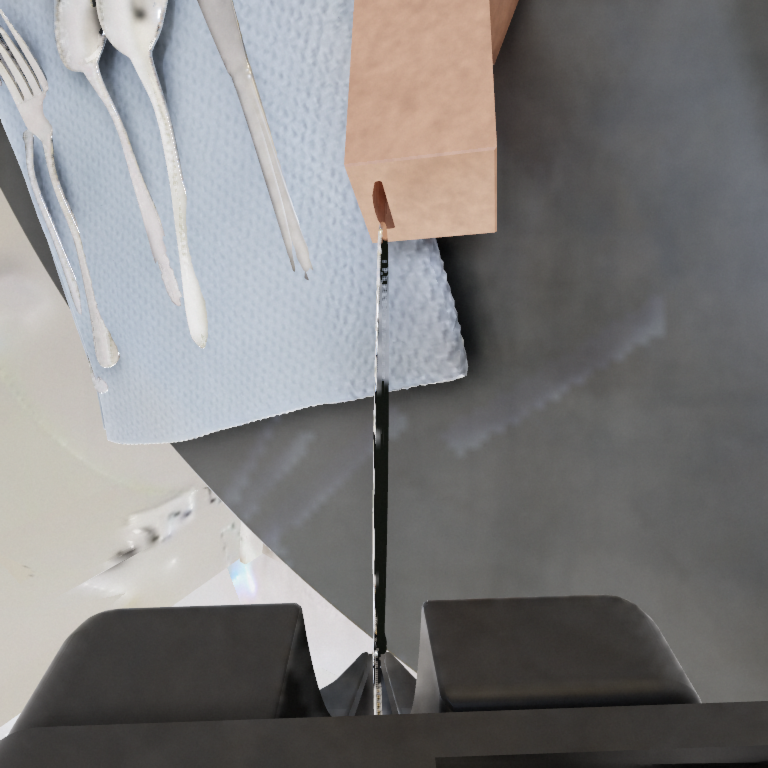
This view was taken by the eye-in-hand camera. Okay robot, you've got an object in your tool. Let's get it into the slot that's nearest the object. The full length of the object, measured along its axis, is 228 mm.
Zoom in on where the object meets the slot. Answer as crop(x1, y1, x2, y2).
crop(210, 50, 610, 450)
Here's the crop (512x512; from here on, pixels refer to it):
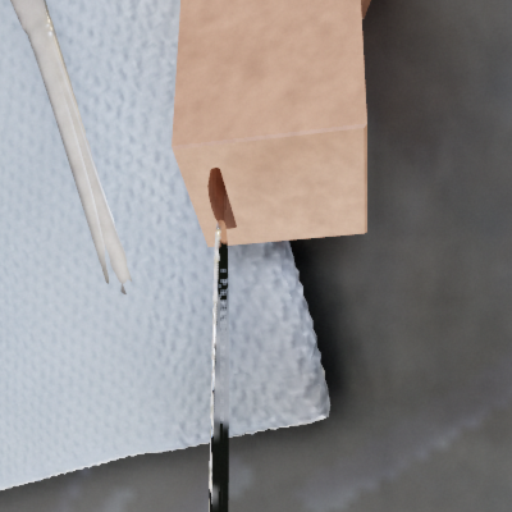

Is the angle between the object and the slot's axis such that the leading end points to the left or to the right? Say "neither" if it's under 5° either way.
neither

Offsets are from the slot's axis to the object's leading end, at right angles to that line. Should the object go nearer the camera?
No

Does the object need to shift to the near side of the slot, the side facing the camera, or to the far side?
far

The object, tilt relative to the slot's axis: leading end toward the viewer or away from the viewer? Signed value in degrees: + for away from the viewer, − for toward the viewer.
-31.3

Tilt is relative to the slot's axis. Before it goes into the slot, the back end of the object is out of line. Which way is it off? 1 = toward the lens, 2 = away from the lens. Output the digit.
2

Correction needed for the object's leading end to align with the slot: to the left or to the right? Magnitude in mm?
0.5 mm left
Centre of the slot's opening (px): (219, 200)
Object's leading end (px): (221, 219)
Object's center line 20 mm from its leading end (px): (219, 329)
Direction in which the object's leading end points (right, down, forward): [0.02, -0.98, -0.21]
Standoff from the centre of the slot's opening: 7.5 mm
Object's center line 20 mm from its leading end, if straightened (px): (218, 316)
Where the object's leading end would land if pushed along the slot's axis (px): (222, 186)
